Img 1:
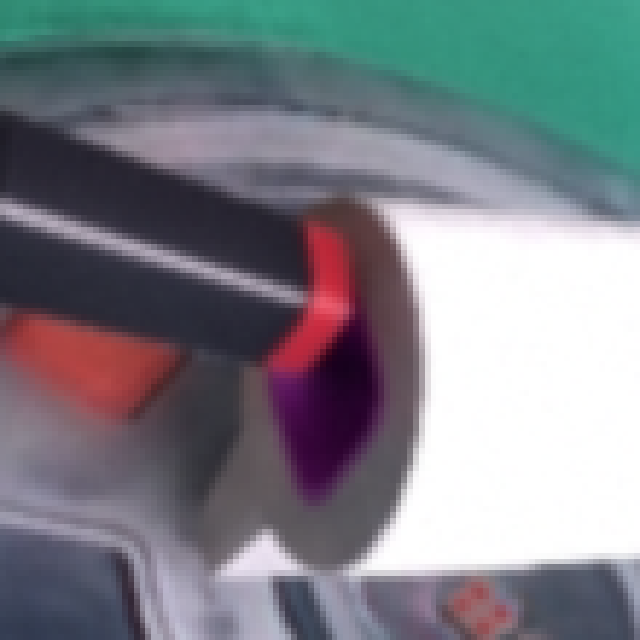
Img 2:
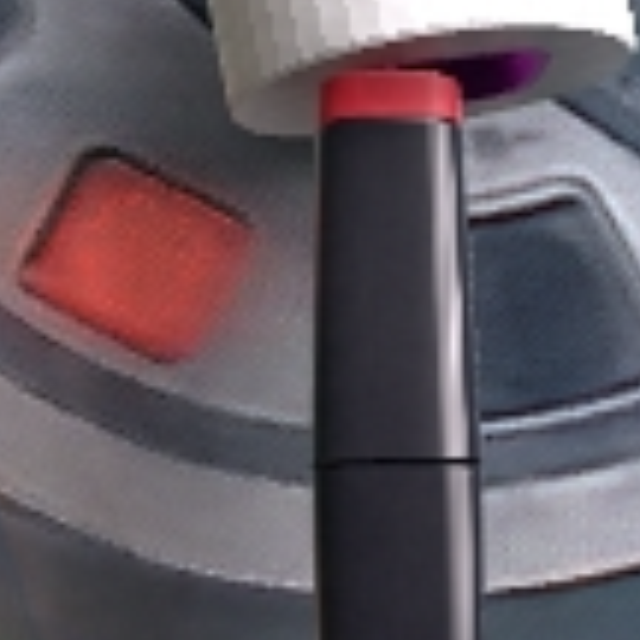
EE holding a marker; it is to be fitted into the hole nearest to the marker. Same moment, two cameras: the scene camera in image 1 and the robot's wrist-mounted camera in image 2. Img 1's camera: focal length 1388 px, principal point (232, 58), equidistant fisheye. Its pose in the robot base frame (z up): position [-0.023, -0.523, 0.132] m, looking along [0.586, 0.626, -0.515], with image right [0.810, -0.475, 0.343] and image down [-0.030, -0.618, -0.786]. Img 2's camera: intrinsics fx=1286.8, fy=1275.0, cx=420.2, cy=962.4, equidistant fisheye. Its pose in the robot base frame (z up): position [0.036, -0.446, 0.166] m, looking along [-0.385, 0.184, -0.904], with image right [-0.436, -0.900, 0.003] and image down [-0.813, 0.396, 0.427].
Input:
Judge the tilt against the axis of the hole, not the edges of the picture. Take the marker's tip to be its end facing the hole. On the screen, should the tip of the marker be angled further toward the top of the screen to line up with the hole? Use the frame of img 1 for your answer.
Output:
Yes
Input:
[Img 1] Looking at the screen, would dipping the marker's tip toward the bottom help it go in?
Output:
No
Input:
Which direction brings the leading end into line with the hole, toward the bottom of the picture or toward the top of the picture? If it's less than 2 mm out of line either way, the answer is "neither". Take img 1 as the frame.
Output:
down
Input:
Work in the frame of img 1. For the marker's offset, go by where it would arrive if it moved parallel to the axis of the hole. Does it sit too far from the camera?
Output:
No.
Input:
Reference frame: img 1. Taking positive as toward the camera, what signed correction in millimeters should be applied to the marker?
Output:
-1.7 mm
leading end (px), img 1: (323, 305)
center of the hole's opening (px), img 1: (321, 384)
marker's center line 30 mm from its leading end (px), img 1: (43, 222)
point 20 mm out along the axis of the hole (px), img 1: (136, 375)
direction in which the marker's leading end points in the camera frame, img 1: [0.89, 0.32, 0.33]
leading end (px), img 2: (386, 88)
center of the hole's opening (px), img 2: (434, 84)
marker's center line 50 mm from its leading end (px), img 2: (398, 608)
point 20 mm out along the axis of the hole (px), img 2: (471, 273)
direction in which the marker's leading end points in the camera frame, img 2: [-0.02, -0.95, -0.32]
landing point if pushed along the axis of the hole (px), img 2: (384, 76)
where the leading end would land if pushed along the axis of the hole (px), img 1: (334, 305)
